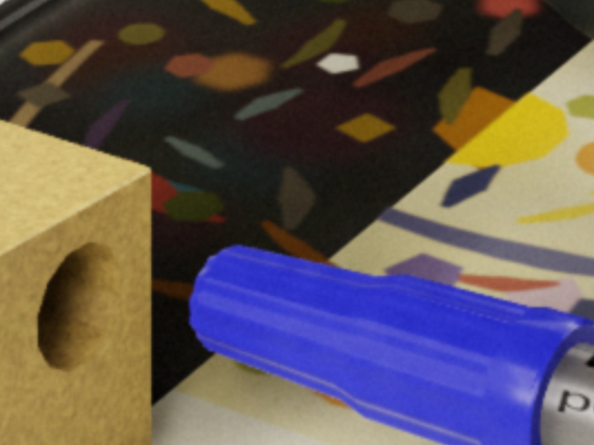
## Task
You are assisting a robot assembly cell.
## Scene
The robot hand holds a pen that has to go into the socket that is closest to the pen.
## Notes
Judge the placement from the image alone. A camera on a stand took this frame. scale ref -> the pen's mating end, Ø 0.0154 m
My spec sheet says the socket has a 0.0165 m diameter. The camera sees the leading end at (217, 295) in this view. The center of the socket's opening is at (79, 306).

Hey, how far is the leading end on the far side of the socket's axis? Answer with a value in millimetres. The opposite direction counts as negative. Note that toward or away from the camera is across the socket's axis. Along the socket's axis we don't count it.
+5.3

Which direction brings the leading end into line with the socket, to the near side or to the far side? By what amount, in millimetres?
near side, 5.3 mm

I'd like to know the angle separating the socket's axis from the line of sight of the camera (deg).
56°

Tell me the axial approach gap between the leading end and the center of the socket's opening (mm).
15.1 mm

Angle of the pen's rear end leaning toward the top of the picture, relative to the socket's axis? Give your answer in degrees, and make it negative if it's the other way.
+2

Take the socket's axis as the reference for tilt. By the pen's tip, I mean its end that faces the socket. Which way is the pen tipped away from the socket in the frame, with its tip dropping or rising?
dropping

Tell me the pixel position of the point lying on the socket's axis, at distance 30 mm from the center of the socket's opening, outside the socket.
(277, 376)

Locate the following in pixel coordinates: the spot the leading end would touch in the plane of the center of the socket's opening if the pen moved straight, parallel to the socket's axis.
(119, 262)

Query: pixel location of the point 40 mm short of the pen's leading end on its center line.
(495, 378)

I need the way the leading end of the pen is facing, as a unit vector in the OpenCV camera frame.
[-0.84, -0.23, 0.49]
